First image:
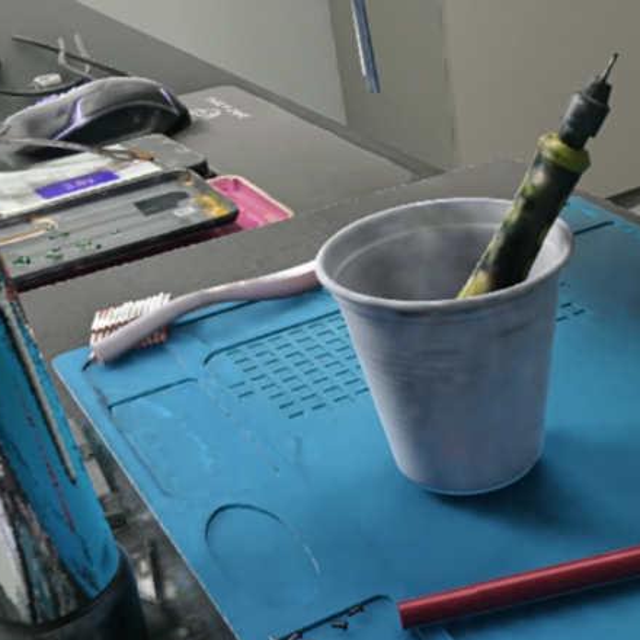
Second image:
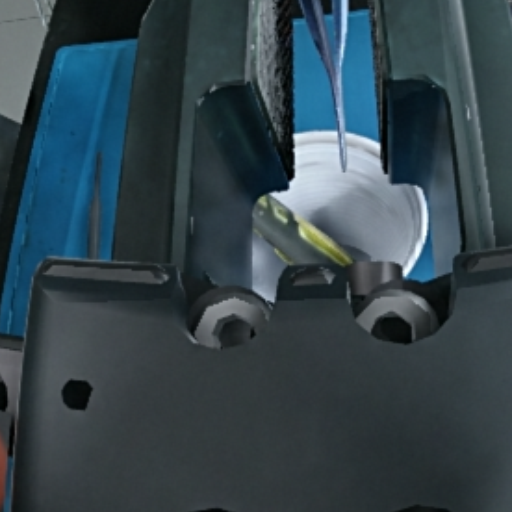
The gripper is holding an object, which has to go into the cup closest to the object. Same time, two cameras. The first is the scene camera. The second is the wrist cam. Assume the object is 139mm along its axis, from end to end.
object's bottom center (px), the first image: (373, 90)
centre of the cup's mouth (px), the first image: (445, 245)
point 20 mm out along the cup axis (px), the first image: (437, 174)
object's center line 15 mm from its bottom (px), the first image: (362, 29)
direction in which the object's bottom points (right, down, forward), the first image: [0.11, 0.88, 0.47]
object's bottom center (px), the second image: (344, 159)
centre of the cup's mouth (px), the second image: (316, 215)
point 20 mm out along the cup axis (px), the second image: (309, 182)
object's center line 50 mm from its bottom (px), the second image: (330, 33)
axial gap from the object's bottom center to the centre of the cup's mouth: 42.2 mm
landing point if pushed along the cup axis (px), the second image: (353, 235)
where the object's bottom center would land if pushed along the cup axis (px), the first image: (394, 246)

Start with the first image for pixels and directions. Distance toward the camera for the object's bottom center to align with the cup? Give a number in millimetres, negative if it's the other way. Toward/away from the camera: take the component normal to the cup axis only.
3.8

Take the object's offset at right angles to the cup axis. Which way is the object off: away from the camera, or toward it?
away

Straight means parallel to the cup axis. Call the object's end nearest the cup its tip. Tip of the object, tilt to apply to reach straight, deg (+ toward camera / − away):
-4°
